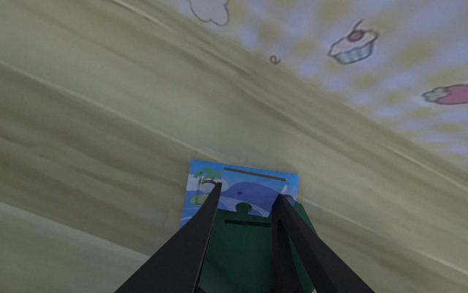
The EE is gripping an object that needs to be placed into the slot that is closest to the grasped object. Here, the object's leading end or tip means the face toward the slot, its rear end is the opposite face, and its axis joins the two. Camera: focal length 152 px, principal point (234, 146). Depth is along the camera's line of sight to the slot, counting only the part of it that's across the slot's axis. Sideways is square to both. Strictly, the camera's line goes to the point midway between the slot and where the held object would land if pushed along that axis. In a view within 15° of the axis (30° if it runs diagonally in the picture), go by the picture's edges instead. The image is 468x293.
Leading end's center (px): (241, 211)
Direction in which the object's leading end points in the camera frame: [-0.18, 0.81, 0.55]
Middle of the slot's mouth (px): (265, 224)
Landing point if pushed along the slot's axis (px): (238, 220)
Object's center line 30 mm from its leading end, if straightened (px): (252, 182)
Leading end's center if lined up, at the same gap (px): (269, 216)
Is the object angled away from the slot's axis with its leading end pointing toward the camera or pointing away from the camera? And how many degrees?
Away, 4.3°
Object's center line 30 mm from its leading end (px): (251, 184)
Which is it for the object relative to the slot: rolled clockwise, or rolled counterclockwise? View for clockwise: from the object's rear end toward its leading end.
Clockwise
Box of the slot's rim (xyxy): [224, 219, 303, 230]
